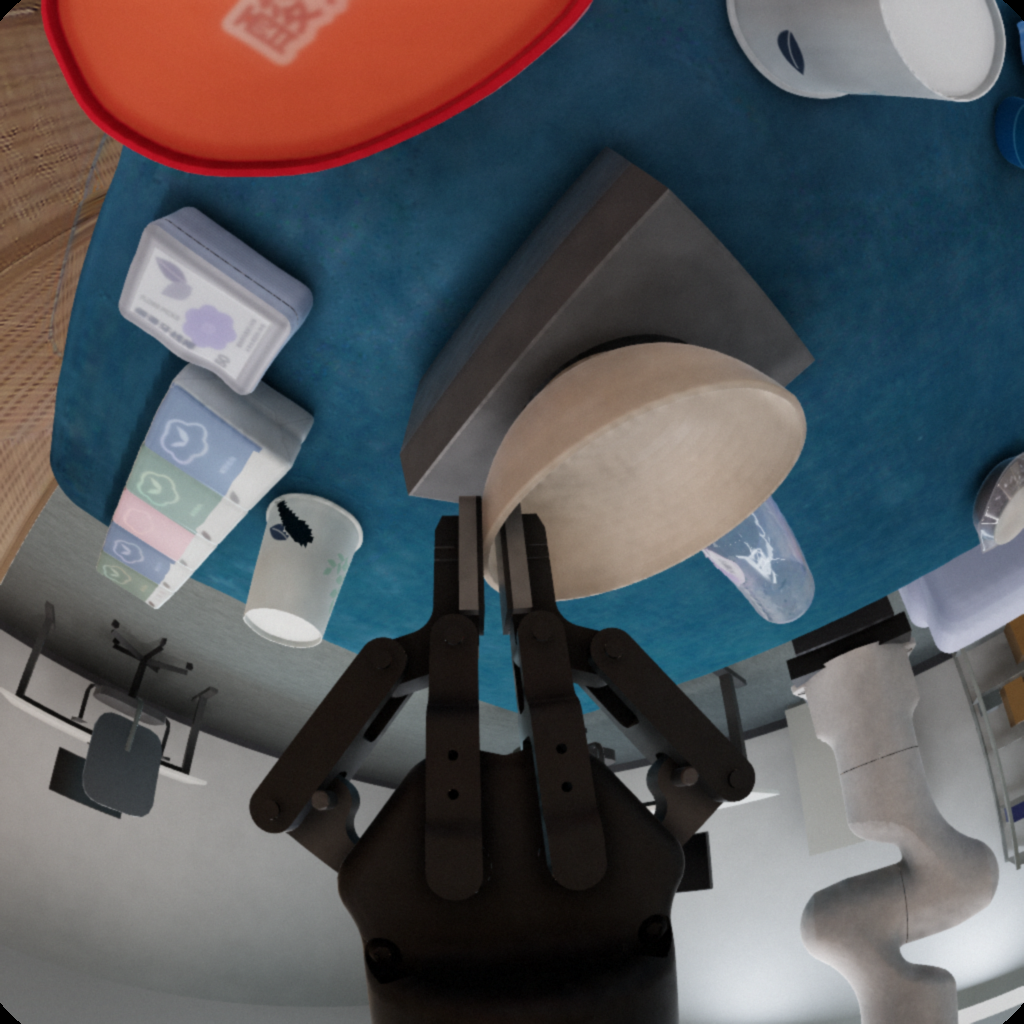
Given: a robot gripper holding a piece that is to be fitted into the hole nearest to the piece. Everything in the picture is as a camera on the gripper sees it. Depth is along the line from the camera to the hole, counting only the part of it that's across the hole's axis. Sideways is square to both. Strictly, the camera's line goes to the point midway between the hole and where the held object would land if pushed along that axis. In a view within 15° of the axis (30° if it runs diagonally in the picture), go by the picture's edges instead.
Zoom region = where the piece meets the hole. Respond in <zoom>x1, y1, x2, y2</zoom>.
<zoom>330, 200, 800, 670</zoom>
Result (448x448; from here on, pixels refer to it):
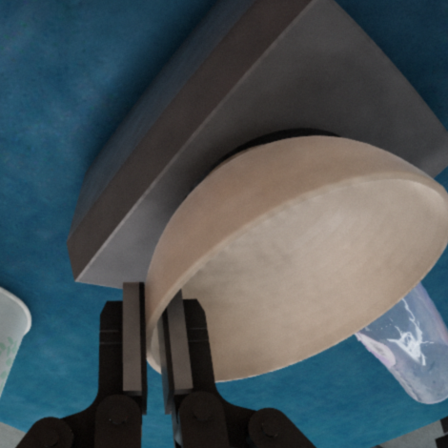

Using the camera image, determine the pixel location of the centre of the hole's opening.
[273, 205]

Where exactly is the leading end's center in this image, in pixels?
[256, 195]

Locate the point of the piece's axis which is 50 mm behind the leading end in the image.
[312, 294]

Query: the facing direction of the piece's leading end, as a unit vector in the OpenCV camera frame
[-0.30, -0.81, 0.50]

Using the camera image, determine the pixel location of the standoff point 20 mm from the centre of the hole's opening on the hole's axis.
[293, 240]

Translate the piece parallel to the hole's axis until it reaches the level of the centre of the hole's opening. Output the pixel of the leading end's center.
[255, 193]

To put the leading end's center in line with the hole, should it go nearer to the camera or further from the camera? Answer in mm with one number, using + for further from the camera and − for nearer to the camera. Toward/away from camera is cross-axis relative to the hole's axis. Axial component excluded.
13.7

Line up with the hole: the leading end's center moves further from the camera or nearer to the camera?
further

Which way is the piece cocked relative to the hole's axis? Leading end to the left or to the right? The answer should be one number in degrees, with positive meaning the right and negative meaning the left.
-0.9

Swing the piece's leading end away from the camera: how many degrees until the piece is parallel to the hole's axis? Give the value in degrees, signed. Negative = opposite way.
-0.2
